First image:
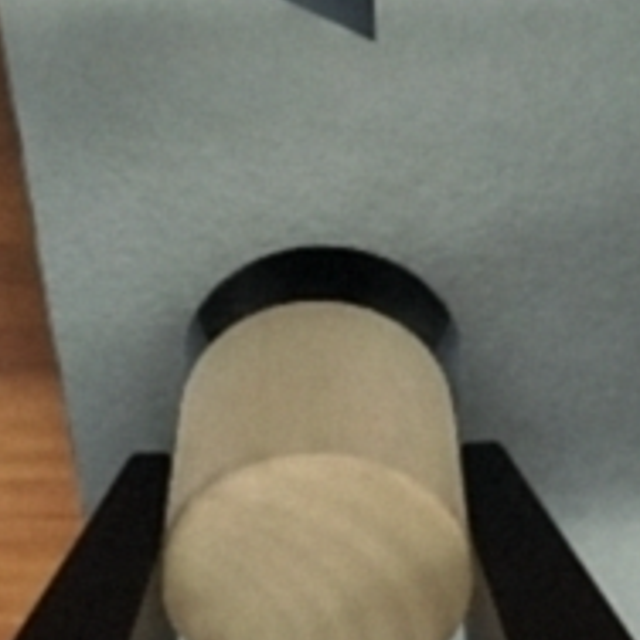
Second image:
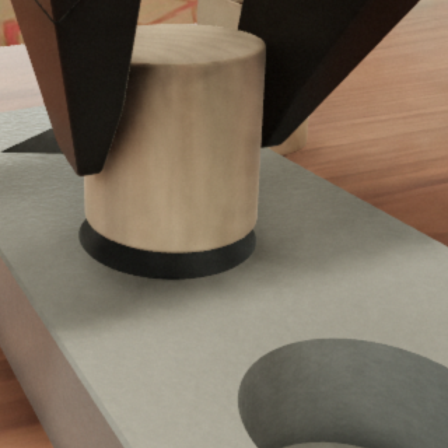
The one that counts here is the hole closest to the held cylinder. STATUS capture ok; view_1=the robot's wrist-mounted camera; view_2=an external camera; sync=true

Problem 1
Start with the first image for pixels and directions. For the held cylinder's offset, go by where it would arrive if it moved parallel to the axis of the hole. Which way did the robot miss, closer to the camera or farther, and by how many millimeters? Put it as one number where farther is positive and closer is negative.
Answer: +3 mm
